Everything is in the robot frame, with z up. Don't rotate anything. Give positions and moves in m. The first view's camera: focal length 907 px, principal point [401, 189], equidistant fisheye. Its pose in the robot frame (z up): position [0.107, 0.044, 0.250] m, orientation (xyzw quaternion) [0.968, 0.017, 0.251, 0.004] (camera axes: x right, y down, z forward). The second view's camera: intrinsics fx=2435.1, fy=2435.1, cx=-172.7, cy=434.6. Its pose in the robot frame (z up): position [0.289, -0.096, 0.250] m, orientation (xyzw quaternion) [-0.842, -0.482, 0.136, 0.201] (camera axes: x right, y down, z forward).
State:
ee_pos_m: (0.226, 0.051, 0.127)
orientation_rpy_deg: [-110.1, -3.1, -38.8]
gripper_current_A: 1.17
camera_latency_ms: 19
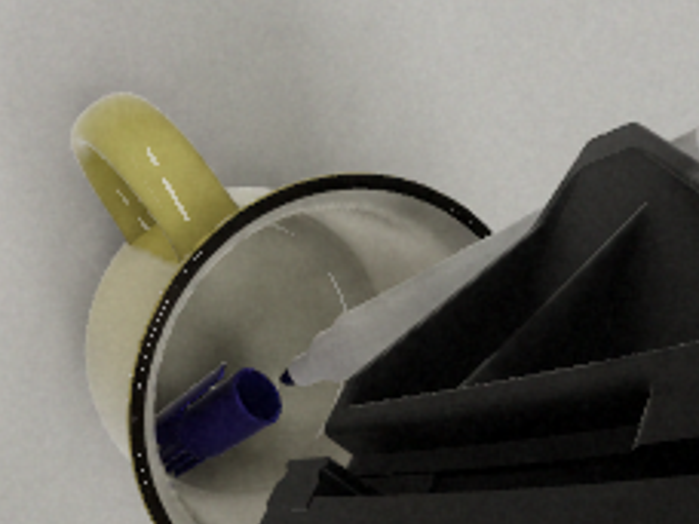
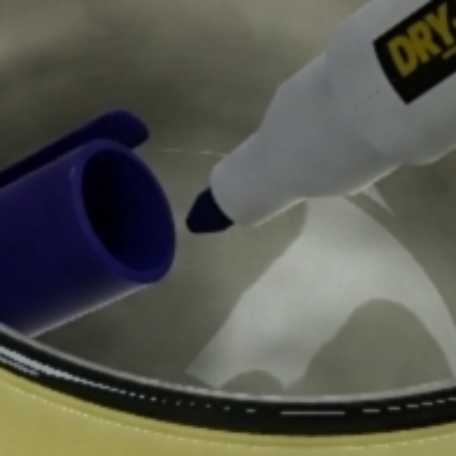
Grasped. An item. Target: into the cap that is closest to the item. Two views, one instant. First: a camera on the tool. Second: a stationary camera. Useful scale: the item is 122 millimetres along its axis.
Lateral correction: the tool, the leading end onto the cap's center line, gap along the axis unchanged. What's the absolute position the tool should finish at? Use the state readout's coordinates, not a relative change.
(0.222, 0.050, 0.129)
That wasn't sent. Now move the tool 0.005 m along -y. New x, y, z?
(0.226, 0.046, 0.127)
